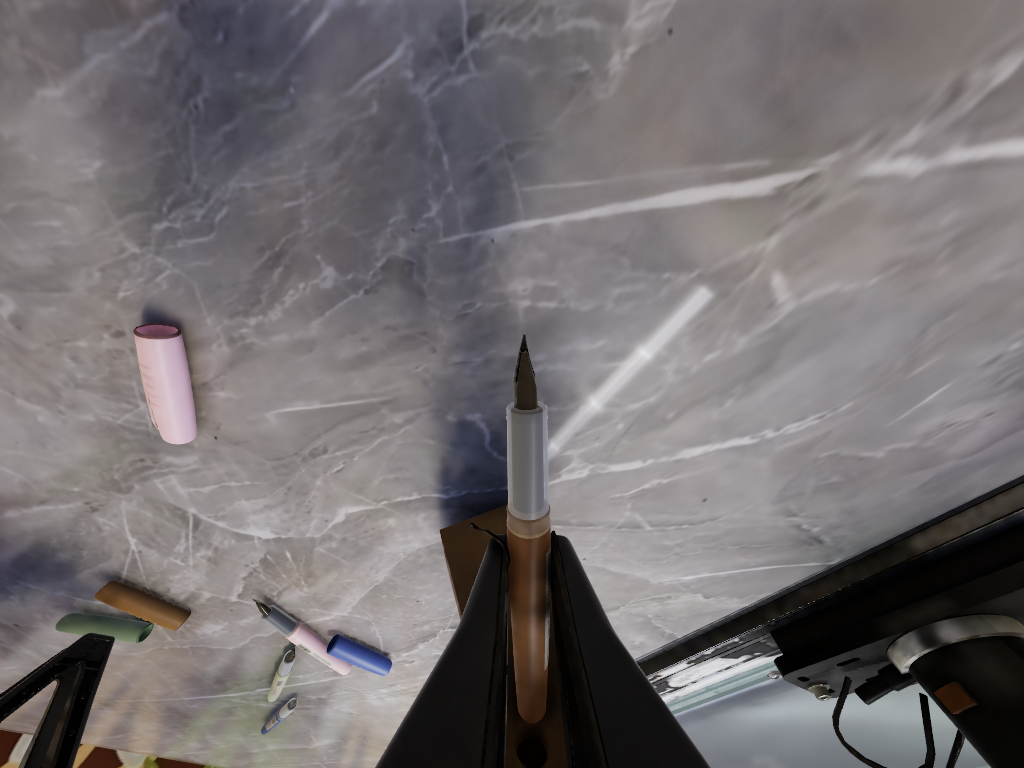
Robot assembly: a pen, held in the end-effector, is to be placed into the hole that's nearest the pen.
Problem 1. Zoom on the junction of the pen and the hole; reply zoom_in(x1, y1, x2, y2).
zoom_in(420, 558, 630, 768)
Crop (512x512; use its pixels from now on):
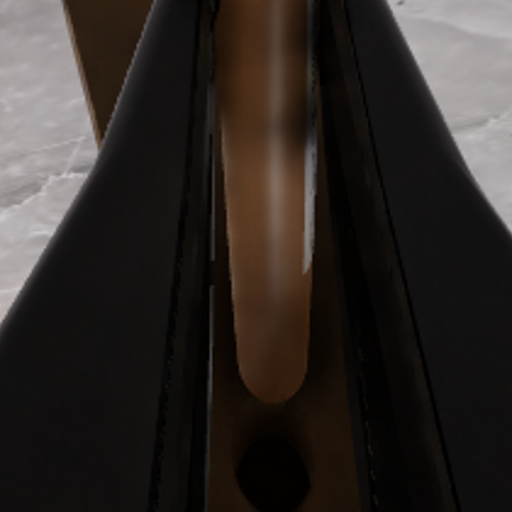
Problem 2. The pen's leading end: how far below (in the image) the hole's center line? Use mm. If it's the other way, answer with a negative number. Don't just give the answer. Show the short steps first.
Leading end at [272, 364], hole at [273, 447]
Gap along the axis ≈ 2.6 mm
Pushed straight in, it lands at [272, 371]
Its miss has a component of 76.3 px up in the image
Scale that way ≈ 10.59 px/mm
Offset = 76.3 / 10.59 = 7.2 mm
Answer: -7.2
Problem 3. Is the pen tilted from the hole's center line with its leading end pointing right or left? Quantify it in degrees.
0°
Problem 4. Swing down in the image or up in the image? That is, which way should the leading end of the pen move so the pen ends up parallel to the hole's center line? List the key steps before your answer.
Leading end at [272, 364]
50 mm back along its center line: [268, 91]
If it were straight, that would be at [276, 192]
The difference has a component of 105.8 px up in the image
At about 9.94 px/mm, that's 105.8 / 9.94 = 10.6 mm
Its tail end leans asin(10.6 / 50) = 12° that way, so its leading end points down in the image
Answer: up
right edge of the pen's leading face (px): [306, 364]
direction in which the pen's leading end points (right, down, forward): [0.03, 0.96, 0.28]
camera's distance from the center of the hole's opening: 15.3 cm
